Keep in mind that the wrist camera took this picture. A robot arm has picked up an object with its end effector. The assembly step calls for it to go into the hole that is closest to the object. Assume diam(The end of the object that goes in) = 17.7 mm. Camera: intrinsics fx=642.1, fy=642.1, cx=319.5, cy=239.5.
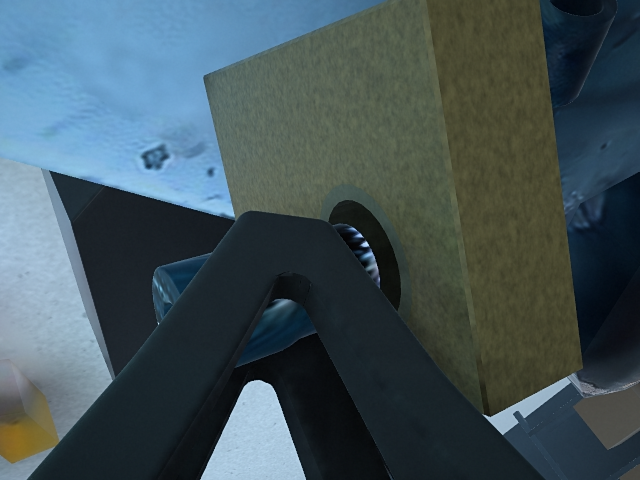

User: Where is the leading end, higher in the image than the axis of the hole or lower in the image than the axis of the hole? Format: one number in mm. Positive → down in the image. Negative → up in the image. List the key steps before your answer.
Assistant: Leading end at (352, 268), hole at (361, 263)
Gap along the axis ≈ 2.0 mm
Pushed straight in, it lands at (361, 265)
Its miss has a component of 2.5 px down in the image
Scale that way ≈ 5.73 px/mm
Offset = 2.5 / 5.73 = 0.4 mm
So: +0.4
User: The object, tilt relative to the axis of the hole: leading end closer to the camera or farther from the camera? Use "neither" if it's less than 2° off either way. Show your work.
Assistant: If it were straight, the object would be seen about 62° from end-on
It's seen about 58° from end-on
Its back end leans 62 - 58 = 4° closer to the camera, so its leading end points farther from the camera
So: Farther
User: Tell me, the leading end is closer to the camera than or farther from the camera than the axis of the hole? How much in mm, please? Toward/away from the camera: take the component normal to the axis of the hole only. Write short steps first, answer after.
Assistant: Leading end at (352, 268), hole at (361, 263)
Gap along the axis ≈ 2.0 mm
Pushed straight in, it lands at (361, 265)
Its miss has a component of 0.5 px farther from the camera
Scale that way ≈ 2.78 px/mm
Offset = 0.5 / 2.78 = 0.2 mm
So: 0.2 mm farther
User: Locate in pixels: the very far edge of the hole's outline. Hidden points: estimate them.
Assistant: (333, 272)
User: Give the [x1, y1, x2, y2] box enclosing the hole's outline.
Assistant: [327, 200, 400, 324]
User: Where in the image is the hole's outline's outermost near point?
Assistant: (394, 251)
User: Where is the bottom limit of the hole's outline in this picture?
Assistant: (382, 325)
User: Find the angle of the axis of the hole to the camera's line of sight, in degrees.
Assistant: 61
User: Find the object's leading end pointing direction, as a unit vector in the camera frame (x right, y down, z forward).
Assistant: [0.84, -0.23, 0.49]
